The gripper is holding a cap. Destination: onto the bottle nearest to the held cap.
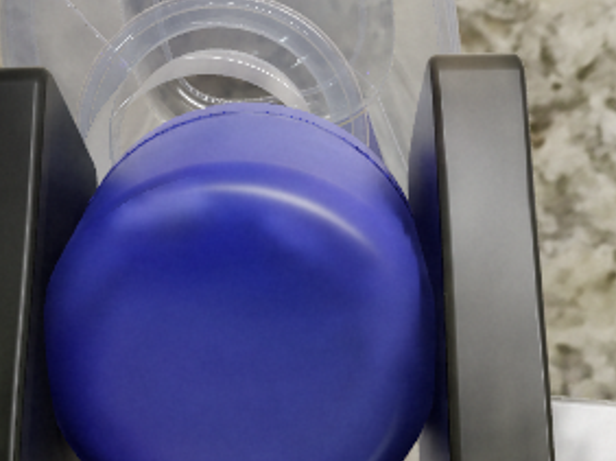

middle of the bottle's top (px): [208, 186]
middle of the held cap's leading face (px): [249, 270]
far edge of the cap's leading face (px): [221, 420]
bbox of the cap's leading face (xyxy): [79, 101, 421, 422]
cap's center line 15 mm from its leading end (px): [240, 337]
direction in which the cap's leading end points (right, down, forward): [0.06, -0.35, 0.93]
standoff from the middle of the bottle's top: 8 mm
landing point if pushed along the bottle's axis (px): [252, 243]
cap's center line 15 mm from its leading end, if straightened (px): [243, 334]
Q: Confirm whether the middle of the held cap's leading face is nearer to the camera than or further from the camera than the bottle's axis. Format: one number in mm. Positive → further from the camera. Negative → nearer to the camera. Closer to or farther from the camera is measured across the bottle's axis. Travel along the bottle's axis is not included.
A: +5
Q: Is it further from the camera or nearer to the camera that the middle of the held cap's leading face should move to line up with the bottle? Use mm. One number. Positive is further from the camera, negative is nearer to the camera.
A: -5
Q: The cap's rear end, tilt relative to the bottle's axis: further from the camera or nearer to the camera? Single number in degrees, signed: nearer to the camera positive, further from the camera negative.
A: -1
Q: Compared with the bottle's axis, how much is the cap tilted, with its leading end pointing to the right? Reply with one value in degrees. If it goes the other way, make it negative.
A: 0
